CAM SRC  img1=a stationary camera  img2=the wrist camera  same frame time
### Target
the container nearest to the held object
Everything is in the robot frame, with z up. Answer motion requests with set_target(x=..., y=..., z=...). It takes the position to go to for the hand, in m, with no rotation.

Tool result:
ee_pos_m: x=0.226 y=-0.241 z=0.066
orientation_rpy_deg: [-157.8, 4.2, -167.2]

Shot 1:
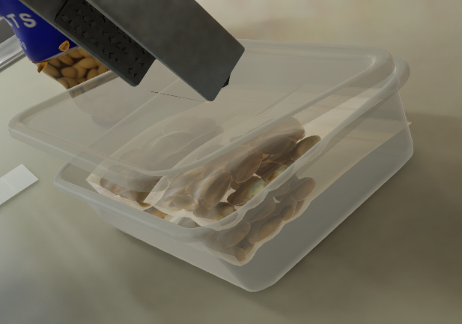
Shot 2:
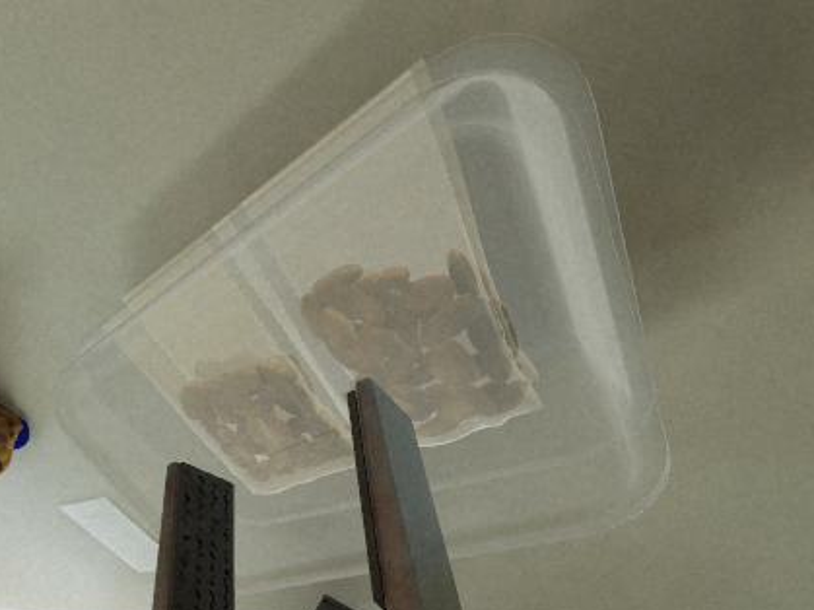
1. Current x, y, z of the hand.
x=0.226 y=-0.241 z=0.066
